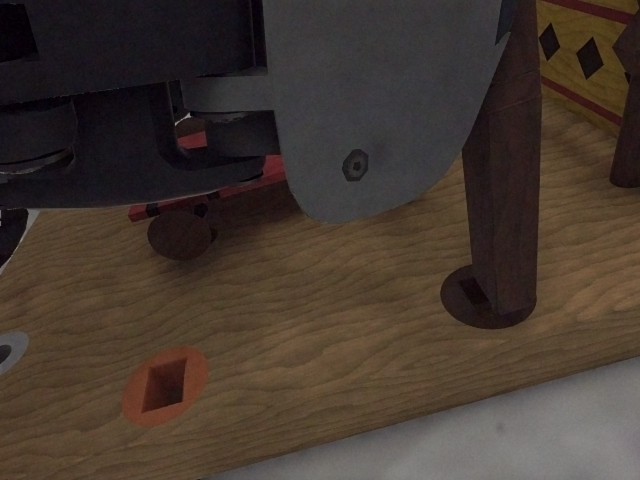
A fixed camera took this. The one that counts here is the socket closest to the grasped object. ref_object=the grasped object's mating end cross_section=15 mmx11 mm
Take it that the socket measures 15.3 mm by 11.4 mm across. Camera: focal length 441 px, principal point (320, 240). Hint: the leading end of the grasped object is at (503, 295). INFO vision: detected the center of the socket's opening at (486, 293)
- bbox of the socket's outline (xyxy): [458, 272, 518, 317]
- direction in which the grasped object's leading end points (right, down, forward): [0.28, 0.74, 0.61]
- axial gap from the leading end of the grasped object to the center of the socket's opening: 7 mm
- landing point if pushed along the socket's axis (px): (502, 311)
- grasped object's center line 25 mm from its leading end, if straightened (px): (507, 227)
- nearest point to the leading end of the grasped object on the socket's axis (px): (487, 278)
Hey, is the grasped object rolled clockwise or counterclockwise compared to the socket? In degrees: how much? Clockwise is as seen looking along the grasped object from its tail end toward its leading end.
0°
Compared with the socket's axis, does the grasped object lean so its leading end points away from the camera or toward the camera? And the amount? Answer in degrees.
away, 2°
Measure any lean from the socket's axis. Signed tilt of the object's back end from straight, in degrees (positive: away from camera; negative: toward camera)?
-2°
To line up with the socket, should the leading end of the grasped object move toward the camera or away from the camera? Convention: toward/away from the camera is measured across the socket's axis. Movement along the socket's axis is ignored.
away
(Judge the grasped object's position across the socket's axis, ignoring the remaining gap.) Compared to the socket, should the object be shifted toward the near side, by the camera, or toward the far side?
Toward the far side, 7 mm.
